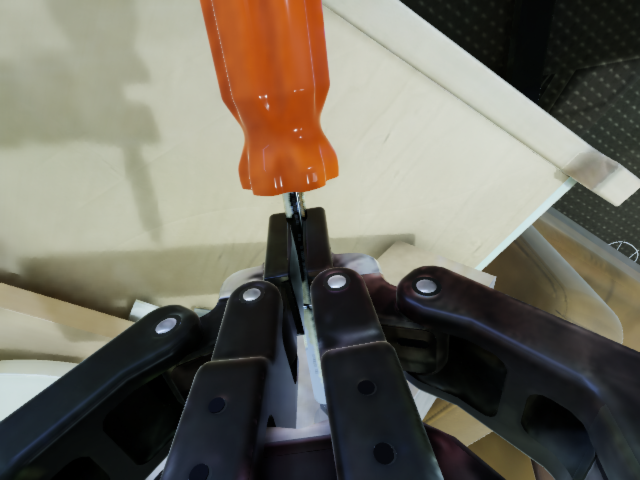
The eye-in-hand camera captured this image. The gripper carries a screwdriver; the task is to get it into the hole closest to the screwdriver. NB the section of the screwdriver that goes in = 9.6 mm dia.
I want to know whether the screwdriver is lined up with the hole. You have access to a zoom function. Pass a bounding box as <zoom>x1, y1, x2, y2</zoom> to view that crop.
<zoom>280, 360, 380, 460</zoom>
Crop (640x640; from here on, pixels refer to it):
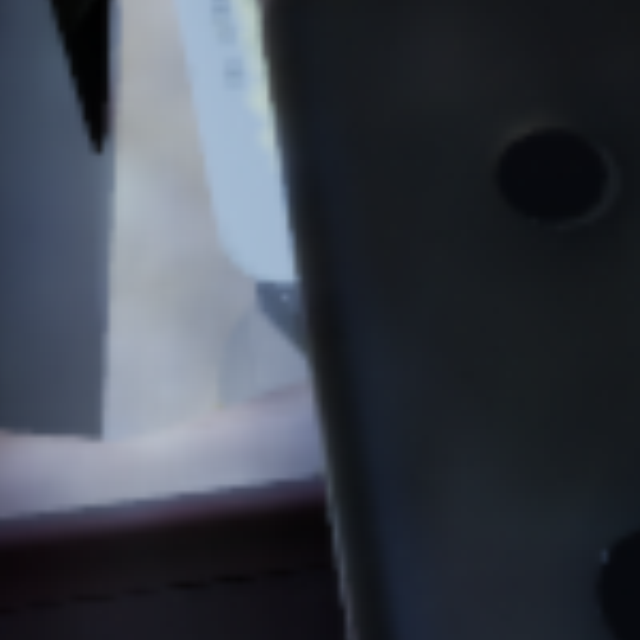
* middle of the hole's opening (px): [317, 373]
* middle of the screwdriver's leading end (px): [313, 356]
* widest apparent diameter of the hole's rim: 204 px
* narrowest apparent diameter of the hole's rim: 196 px
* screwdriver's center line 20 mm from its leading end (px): [278, 140]
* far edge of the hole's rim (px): [301, 278]
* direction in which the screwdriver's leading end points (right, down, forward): [0.12, 0.89, 0.43]
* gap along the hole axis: 0.0042 m
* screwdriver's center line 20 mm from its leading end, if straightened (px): [285, 190]
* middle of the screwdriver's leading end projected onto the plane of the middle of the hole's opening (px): [319, 388]
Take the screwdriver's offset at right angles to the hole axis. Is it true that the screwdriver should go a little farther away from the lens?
Yes
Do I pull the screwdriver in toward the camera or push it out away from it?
Push it out away from the camera, 1.0 mm.
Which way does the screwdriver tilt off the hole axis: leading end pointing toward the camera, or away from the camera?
toward
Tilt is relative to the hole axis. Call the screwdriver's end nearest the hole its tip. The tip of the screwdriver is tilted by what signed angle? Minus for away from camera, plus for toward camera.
+10°
